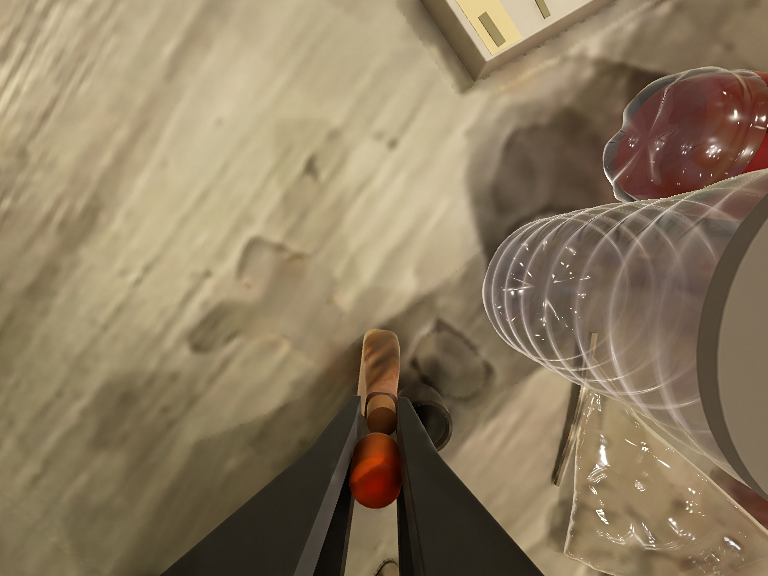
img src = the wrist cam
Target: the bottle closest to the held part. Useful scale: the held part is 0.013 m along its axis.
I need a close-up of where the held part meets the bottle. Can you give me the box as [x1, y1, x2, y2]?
[290, 380, 420, 510]
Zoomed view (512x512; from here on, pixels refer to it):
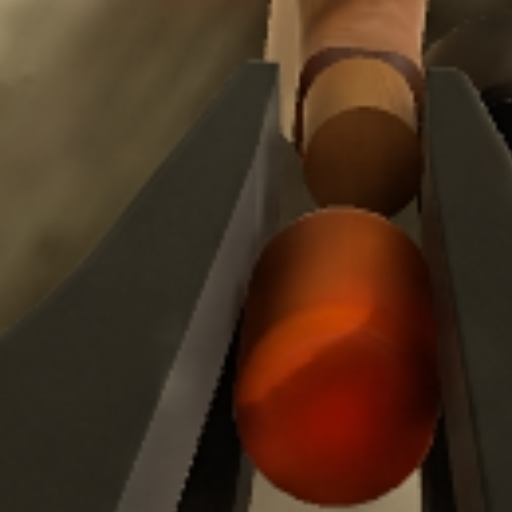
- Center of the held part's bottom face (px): [341, 292]
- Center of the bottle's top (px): [363, 165]
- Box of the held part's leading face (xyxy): [248, 200, 434, 384]
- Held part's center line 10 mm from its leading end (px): [337, 381]
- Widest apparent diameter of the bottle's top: 122 px
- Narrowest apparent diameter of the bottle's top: 116 px
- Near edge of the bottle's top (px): [360, 106]
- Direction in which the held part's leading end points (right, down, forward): [0.00, -0.02, 1.00]
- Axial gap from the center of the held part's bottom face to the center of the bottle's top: 12 mm
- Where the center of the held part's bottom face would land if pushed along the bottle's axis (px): [338, 204]
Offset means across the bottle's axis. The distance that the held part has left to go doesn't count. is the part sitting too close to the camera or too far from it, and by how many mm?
too far from the camera, 3 mm
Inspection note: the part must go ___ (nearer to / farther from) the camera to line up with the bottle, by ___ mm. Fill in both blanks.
Nearer to, 3 mm
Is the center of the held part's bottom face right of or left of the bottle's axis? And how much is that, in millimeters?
2 mm left
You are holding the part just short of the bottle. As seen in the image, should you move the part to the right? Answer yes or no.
Yes
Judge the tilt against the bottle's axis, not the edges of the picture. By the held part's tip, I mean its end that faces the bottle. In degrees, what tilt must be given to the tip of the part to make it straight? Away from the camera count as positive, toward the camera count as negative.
-3°
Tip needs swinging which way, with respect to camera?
Toward the camera.
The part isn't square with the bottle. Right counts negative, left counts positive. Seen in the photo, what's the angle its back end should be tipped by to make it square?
-3°
